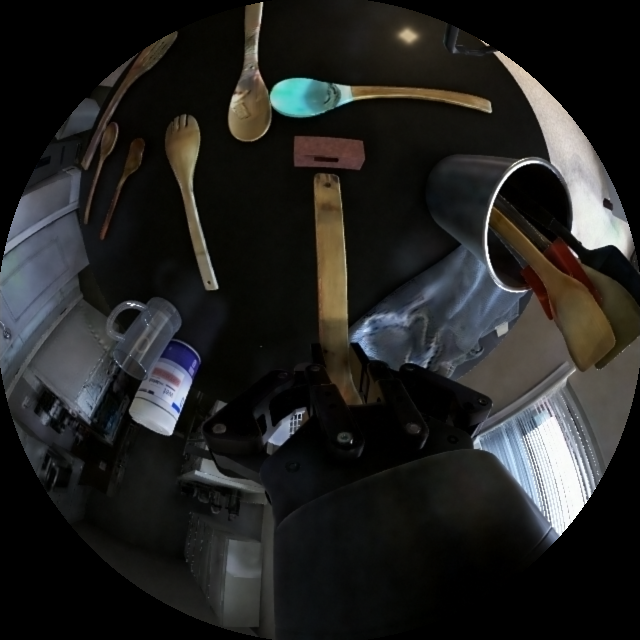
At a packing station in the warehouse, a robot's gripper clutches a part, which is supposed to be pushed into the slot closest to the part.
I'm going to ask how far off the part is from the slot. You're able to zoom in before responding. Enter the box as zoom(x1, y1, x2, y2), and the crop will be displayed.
zoom(260, 150, 380, 270)
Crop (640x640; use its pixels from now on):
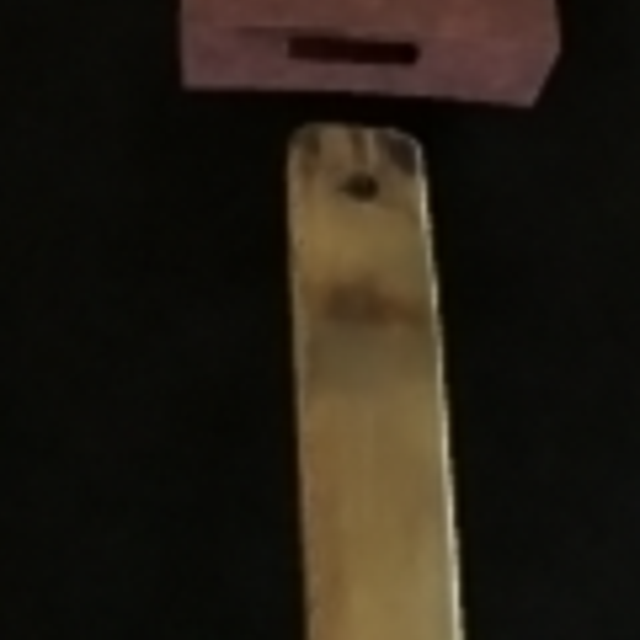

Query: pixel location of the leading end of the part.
[354, 133]

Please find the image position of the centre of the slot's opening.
[352, 51]

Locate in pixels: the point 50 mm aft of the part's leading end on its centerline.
[365, 333]

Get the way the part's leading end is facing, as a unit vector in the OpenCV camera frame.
[-0.02, -0.99, 0.15]

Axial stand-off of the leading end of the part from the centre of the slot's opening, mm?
20.5 mm

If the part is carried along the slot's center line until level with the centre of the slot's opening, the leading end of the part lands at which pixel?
[351, 51]

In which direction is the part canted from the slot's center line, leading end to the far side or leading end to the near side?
Far side

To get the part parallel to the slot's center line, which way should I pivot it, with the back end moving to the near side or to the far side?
Far side
